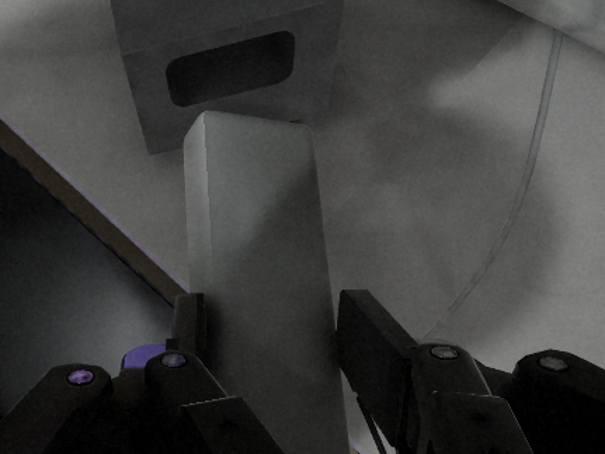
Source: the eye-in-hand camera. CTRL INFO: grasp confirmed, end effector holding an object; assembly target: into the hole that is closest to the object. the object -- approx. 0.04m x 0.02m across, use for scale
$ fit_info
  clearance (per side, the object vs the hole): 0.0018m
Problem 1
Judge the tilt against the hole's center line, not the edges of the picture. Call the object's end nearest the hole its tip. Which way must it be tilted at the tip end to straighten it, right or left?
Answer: left

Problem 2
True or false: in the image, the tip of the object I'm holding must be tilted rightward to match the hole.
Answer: False

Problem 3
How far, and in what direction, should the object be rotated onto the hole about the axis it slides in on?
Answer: 25 degrees counterclockwise

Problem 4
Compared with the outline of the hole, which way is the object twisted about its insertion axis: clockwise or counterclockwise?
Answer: It's twisted clockwise.

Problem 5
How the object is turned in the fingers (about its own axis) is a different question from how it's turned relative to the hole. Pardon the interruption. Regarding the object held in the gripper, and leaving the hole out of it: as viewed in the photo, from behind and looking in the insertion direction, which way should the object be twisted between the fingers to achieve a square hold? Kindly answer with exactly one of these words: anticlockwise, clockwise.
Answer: anticlockwise

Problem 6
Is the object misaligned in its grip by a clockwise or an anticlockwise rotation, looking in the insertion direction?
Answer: Clockwise

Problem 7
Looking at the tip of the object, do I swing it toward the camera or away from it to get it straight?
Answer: Away
